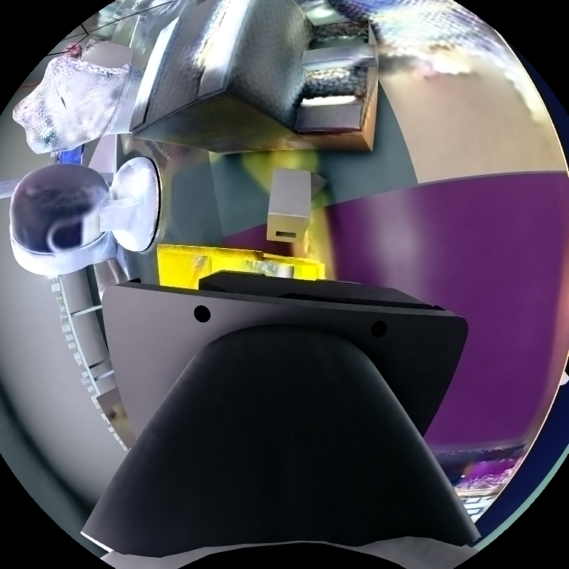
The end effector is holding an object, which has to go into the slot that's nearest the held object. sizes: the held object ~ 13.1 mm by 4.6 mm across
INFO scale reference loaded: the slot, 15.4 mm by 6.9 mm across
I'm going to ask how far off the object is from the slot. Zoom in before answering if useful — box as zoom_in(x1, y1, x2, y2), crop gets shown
zoom_in(240, 190, 340, 290)
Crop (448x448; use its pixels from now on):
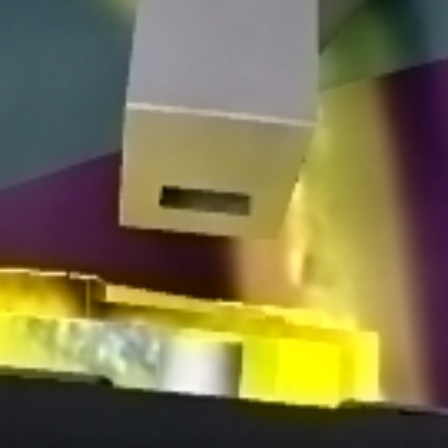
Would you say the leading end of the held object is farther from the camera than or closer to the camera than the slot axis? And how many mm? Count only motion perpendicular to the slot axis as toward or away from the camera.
Farther, 4.0 mm
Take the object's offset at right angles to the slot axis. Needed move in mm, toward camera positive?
4.0 mm
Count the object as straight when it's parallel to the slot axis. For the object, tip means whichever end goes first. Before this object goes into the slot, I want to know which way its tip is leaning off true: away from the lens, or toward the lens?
Toward the lens
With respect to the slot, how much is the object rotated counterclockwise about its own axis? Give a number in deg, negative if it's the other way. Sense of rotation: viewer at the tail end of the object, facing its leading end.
5
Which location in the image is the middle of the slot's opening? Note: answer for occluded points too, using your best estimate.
(207, 201)
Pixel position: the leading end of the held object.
(202, 344)
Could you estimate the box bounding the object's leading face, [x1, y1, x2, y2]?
[159, 336, 244, 351]
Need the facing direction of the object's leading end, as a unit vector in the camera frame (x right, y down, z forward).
[0.08, -0.97, 0.21]
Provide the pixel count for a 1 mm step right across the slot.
6.2
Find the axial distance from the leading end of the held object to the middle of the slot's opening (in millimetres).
23.5 mm
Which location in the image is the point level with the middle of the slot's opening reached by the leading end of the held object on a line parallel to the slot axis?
(210, 214)
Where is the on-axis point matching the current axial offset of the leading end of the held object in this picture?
(199, 333)
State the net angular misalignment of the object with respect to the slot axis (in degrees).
7°
